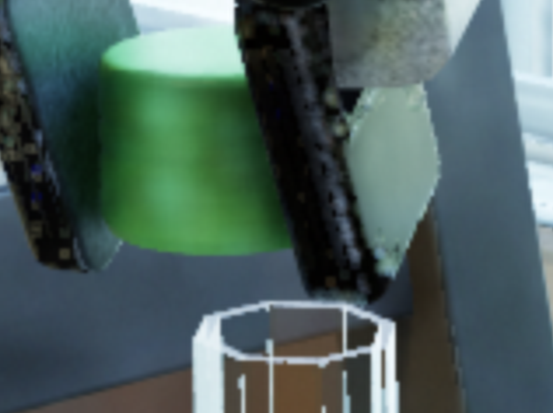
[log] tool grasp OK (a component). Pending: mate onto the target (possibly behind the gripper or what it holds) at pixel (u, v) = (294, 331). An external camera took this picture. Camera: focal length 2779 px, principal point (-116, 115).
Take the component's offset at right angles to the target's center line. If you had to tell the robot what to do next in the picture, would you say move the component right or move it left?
I'd say move it right.

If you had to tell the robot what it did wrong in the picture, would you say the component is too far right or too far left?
I'd say it's too far left.

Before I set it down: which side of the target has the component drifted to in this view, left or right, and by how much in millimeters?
Left, 6.4 millimeters

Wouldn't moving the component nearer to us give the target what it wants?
Yes

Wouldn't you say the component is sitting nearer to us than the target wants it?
No
